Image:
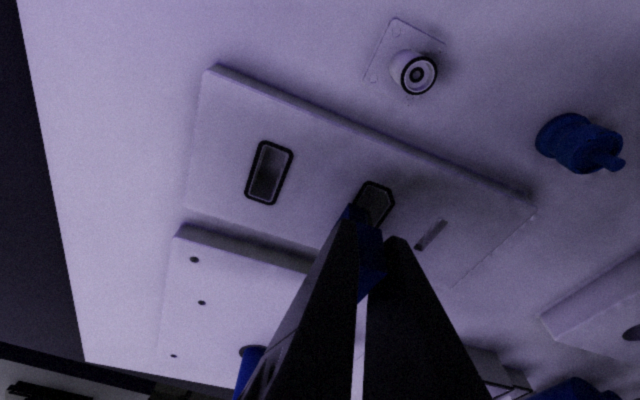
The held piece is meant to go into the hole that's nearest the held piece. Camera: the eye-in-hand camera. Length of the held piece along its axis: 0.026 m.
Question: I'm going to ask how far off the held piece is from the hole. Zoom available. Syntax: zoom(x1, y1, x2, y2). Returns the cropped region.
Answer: zoom(290, 150, 430, 290)
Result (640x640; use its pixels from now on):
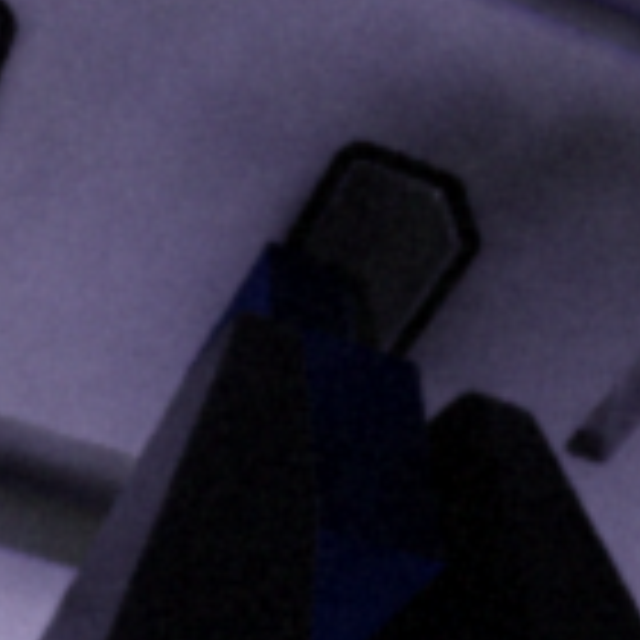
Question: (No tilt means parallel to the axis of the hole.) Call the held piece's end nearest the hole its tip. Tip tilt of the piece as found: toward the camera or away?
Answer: As found, the tip is tilted 6° toward the camera.
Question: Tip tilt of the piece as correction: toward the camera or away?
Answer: As correction, the tip should be tilted 6° away from the camera.
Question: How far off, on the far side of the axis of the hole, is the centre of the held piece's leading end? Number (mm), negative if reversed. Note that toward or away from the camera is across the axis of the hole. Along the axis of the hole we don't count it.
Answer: 2.5
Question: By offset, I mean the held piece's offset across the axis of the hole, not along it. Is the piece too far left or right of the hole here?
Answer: left
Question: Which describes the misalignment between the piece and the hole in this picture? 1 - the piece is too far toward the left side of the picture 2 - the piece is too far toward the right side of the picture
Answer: 1
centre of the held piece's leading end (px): (269, 328)
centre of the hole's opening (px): (359, 280)
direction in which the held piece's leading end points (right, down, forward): [0.06, -0.66, 0.75]
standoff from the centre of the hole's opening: 1.3 mm
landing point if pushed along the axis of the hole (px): (268, 318)
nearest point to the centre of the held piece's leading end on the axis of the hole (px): (361, 290)
